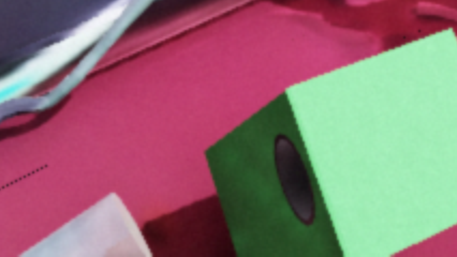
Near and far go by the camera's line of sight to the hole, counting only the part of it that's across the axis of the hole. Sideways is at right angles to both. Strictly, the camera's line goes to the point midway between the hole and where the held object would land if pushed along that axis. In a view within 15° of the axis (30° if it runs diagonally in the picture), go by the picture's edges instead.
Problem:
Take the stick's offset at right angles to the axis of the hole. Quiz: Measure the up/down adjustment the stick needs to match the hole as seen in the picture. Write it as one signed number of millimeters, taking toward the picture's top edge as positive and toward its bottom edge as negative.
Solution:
-2.1 mm
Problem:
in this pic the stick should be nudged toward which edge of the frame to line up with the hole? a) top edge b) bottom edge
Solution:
b
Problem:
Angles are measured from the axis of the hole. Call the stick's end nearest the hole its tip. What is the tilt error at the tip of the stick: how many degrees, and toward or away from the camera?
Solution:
16° toward the camera
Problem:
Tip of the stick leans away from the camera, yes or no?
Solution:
No
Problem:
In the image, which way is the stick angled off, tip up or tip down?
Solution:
Tip up
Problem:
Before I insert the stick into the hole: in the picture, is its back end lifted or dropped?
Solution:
Dropped
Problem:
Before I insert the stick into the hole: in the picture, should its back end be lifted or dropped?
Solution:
Lifted
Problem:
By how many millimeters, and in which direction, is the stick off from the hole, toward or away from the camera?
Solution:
2.3 mm away from the camera
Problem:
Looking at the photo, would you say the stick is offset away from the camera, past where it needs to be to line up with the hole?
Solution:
Yes
